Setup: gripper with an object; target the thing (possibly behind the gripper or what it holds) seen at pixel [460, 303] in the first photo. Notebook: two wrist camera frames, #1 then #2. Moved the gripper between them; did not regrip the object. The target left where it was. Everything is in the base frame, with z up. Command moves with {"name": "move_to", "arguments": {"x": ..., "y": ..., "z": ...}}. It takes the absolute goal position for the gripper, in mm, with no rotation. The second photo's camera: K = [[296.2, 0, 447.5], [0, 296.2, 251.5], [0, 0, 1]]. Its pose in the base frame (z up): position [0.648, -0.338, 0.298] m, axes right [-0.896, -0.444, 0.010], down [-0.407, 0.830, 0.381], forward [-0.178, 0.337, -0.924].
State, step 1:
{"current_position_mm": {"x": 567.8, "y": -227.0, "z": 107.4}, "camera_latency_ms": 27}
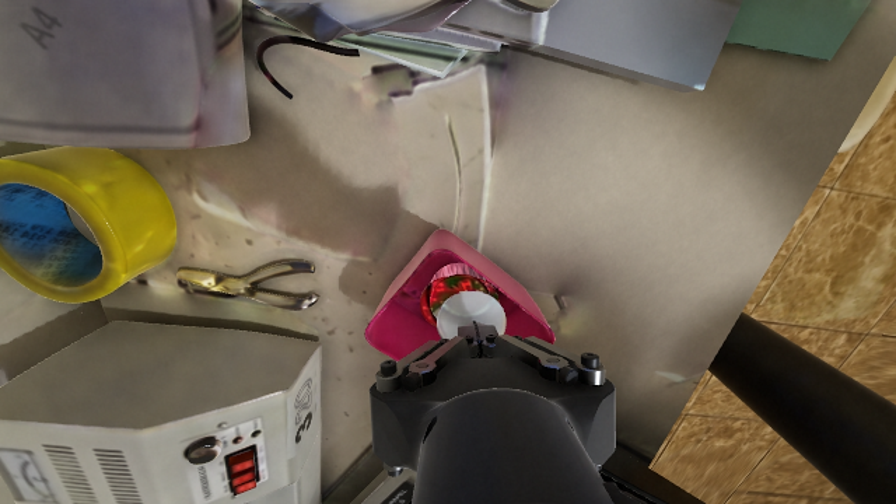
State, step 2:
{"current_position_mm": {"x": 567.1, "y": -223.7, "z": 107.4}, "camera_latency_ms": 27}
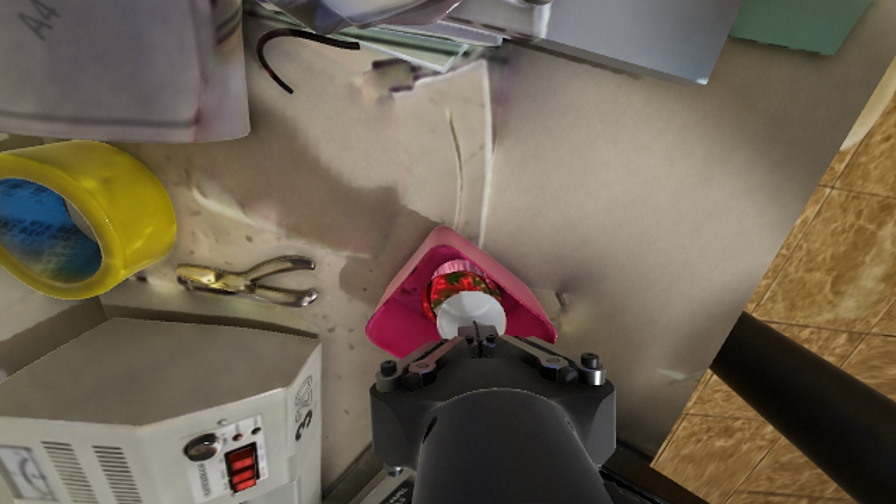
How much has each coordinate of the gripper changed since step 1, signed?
{"x": -0.7, "y": 3.3, "z": 0.0}
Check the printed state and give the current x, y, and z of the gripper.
{"x": 567.1, "y": -223.7, "z": 107.4}
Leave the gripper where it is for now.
{"name": "move_to", "arguments": {"x": 567.1, "y": -223.7, "z": 107.4}}
